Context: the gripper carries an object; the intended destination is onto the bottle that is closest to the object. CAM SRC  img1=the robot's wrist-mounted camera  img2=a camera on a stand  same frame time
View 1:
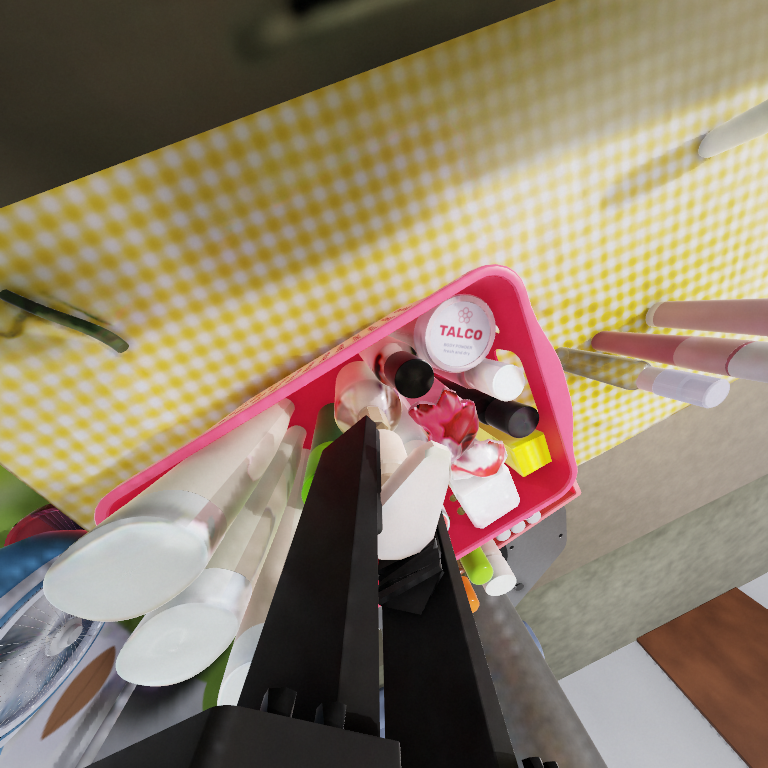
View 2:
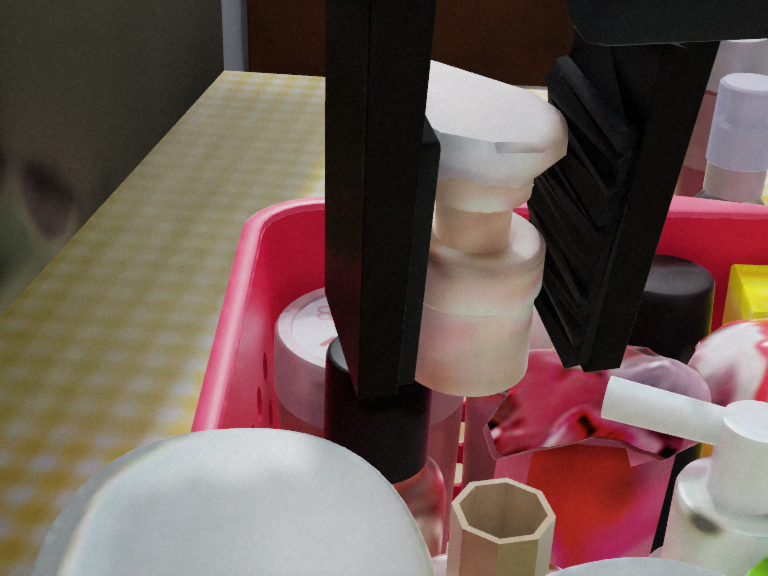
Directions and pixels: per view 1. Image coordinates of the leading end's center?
[380, 448]

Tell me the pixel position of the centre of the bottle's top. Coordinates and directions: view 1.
[376, 432]

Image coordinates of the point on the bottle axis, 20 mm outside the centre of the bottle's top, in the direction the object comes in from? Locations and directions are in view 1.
[381, 449]

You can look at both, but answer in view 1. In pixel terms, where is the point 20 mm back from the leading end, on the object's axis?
[385, 478]

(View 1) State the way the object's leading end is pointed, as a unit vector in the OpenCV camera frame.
[-0.12, -0.38, 0.92]

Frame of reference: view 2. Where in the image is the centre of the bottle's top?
[502, 508]

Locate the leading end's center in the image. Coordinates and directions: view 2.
[462, 355]

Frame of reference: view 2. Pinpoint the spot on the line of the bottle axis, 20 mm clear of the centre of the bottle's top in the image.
[511, 423]

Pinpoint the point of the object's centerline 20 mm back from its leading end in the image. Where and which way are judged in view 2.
[474, 261]

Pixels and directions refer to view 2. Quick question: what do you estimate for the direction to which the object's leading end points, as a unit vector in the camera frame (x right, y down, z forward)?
[-0.06, 0.84, 0.54]

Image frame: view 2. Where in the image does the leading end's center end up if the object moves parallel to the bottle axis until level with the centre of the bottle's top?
[451, 500]

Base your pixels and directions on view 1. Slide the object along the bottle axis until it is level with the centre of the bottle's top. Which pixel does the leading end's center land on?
[371, 419]

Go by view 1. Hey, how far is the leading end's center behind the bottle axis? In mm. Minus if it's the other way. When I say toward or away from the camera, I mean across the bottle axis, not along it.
-10

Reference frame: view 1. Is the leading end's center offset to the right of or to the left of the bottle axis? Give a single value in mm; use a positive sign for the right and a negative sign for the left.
-1

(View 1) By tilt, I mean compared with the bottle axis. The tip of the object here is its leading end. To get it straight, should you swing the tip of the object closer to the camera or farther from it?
farther

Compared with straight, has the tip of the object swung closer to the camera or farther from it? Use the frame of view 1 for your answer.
closer

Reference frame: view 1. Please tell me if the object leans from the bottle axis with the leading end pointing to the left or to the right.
right

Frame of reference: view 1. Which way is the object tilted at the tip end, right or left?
Right
